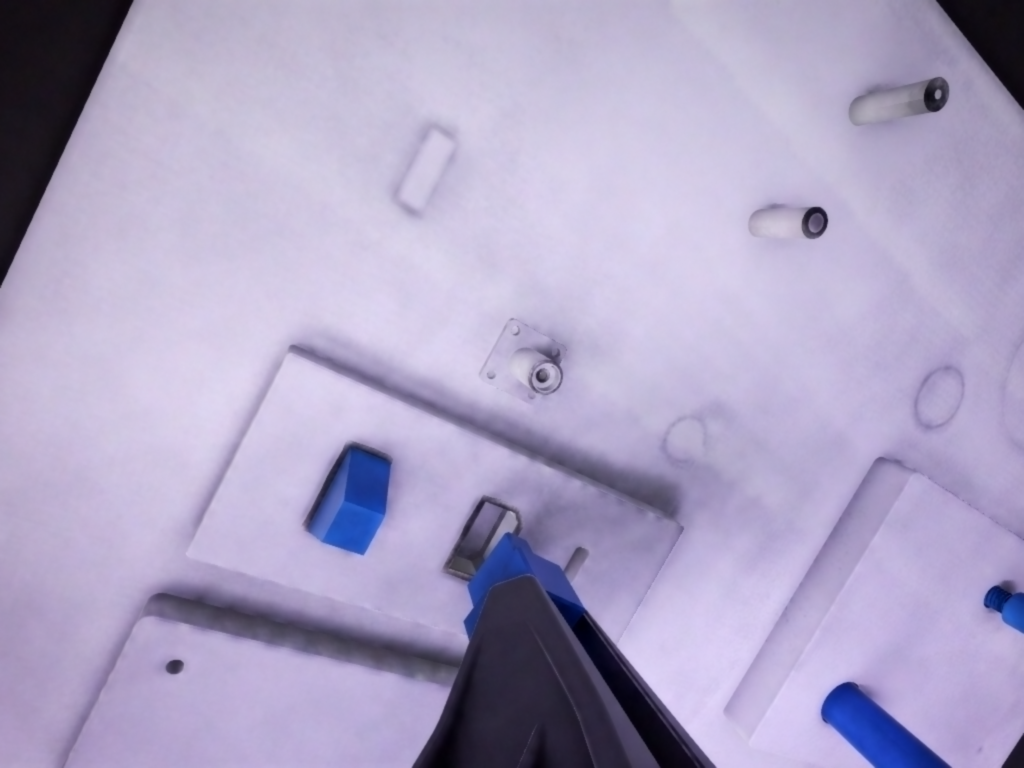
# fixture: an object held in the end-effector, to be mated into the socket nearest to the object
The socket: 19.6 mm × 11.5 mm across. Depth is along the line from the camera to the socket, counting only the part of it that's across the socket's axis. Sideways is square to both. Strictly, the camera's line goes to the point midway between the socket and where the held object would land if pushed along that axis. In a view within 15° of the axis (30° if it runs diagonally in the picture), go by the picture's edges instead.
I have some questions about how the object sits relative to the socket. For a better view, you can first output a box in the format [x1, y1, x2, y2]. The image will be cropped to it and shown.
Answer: [370, 450, 560, 640]
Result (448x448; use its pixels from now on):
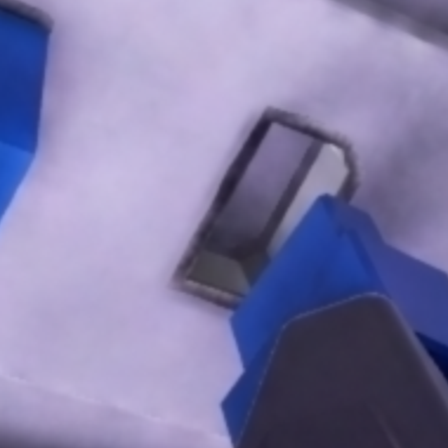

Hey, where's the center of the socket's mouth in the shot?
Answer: (274, 217)

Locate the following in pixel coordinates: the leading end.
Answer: (305, 272)

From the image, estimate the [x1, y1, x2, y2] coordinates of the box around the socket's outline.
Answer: [189, 124, 347, 301]

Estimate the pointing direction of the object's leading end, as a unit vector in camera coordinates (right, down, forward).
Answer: [-0.27, -0.30, 0.92]

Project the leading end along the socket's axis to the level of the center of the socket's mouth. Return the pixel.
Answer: (275, 216)

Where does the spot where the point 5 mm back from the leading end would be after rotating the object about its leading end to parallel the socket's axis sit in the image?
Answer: (321, 300)

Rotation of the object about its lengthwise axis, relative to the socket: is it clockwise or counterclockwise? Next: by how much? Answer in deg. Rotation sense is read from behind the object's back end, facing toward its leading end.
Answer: 5° clockwise

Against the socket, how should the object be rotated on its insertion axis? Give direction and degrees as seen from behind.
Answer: Anticlockwise 5°
